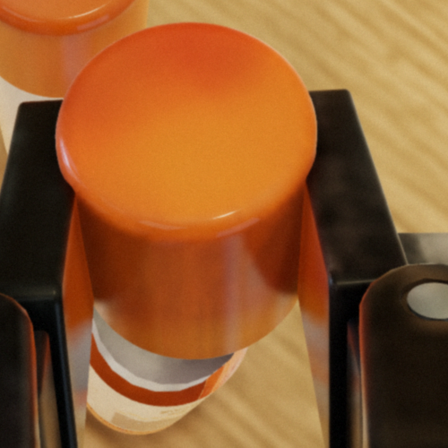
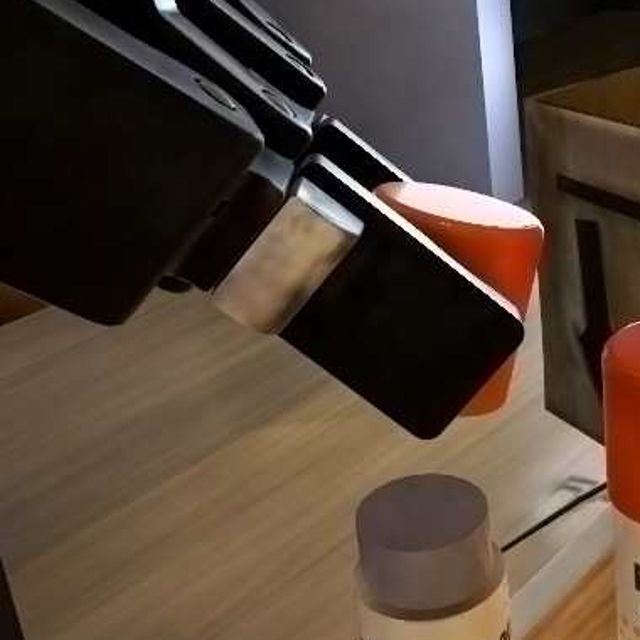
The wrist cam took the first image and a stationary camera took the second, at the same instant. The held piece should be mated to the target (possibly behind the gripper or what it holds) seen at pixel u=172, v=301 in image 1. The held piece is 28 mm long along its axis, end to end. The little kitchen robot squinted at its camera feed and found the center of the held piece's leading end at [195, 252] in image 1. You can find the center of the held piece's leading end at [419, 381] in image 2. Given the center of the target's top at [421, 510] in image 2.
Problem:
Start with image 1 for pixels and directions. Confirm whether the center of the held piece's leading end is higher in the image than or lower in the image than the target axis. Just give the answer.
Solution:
higher
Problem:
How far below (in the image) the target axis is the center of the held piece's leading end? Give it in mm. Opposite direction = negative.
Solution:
-2.2
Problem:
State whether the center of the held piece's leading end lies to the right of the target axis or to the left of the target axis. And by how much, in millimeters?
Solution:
0.9 mm right
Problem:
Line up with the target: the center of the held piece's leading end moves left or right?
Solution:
left
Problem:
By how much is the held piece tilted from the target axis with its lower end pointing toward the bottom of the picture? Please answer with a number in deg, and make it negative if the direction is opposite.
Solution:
18
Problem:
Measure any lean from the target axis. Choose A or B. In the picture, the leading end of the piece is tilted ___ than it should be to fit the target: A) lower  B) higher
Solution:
A
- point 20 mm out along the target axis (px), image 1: [184, 276]
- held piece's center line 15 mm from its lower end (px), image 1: [191, 185]
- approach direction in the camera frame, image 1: [-0.10, 0.36, 0.93]
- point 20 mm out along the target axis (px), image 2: [408, 399]
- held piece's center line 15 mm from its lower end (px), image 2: [440, 288]
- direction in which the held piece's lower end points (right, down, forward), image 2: [-0.21, 0.94, 0.26]
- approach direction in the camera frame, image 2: [0.09, 0.92, 0.37]
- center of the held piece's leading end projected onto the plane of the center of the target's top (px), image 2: [434, 512]
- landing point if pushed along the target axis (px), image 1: [179, 285]
